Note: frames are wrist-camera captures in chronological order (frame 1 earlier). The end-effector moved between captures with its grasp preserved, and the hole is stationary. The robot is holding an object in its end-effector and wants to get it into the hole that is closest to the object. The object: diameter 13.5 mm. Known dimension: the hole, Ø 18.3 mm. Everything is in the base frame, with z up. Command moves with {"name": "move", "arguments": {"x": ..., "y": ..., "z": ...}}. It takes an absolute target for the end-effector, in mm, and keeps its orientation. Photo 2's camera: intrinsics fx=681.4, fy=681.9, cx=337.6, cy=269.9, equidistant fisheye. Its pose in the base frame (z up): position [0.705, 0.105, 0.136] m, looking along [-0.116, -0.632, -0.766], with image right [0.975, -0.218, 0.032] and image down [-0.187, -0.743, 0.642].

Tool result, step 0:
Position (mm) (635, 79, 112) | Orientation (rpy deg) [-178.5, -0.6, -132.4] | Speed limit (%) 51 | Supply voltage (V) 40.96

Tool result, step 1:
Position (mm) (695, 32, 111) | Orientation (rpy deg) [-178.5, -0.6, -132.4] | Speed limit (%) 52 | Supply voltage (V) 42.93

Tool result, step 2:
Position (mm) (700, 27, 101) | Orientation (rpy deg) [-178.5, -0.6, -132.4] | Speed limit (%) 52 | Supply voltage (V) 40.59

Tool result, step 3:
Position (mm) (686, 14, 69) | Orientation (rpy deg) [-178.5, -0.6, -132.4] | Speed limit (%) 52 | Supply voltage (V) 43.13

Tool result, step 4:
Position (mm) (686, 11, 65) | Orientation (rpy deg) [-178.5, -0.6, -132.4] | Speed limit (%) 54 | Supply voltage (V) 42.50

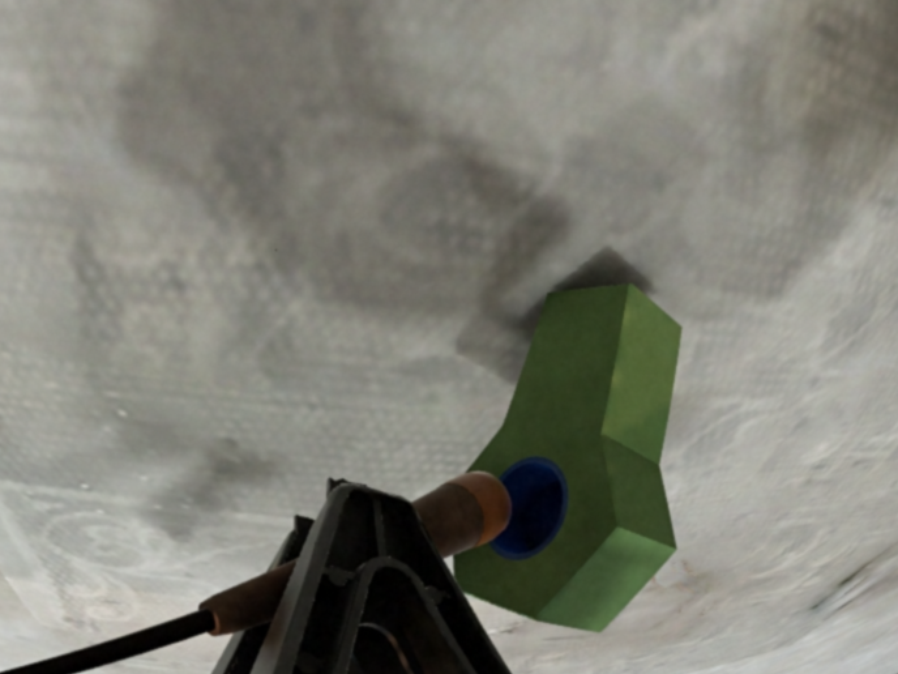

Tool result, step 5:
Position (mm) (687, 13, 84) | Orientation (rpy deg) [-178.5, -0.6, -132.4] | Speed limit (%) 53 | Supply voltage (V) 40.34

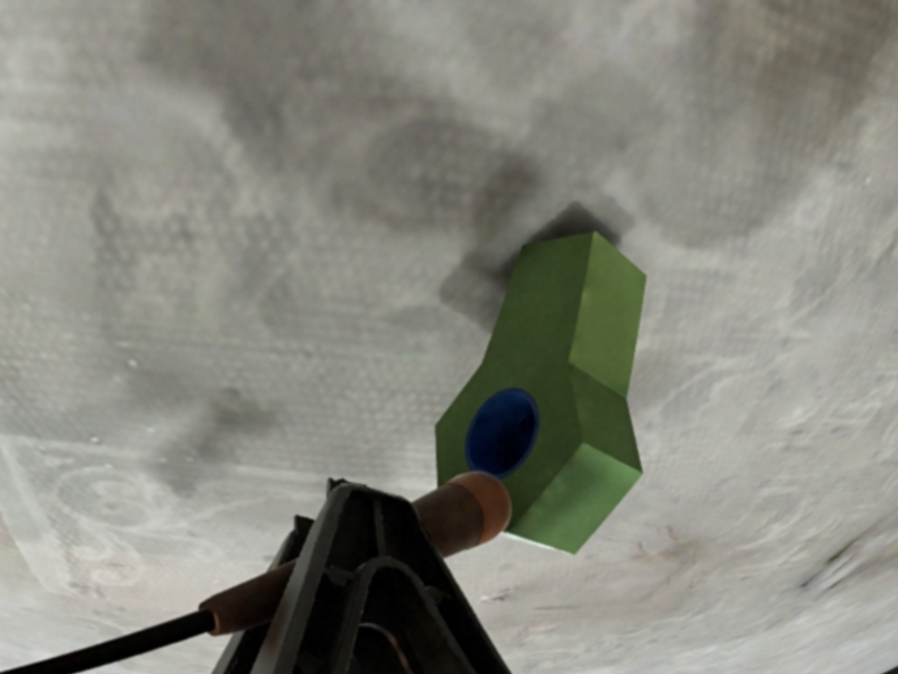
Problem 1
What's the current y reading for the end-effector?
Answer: 13
